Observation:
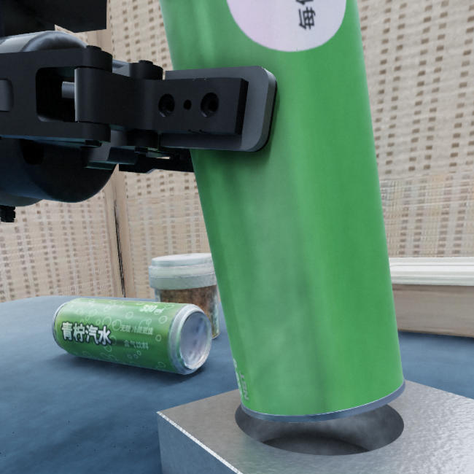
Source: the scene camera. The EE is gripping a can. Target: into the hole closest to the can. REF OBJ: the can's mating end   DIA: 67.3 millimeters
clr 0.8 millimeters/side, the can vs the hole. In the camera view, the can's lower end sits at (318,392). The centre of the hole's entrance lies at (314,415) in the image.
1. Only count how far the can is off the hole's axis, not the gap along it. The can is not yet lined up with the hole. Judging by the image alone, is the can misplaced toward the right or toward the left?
Toward the right
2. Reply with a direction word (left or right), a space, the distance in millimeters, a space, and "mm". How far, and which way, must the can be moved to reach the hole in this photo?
left 1.2 mm
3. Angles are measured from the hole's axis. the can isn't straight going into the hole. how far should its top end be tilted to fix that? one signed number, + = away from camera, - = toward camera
-3.6°
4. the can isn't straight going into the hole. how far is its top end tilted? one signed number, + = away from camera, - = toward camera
+3.6°
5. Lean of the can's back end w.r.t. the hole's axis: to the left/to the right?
left
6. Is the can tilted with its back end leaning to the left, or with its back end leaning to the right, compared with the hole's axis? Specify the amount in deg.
left, 10.3°
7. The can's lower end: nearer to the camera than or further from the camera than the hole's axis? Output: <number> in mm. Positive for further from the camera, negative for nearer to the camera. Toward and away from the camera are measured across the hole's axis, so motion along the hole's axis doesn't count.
+3.4
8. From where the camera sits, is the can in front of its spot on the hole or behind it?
behind
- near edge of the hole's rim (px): (313,454)
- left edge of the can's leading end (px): (242,401)
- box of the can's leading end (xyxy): [241, 369, 405, 422]
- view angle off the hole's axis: 65.3°
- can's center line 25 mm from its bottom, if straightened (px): (320,336)
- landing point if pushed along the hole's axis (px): (317,412)
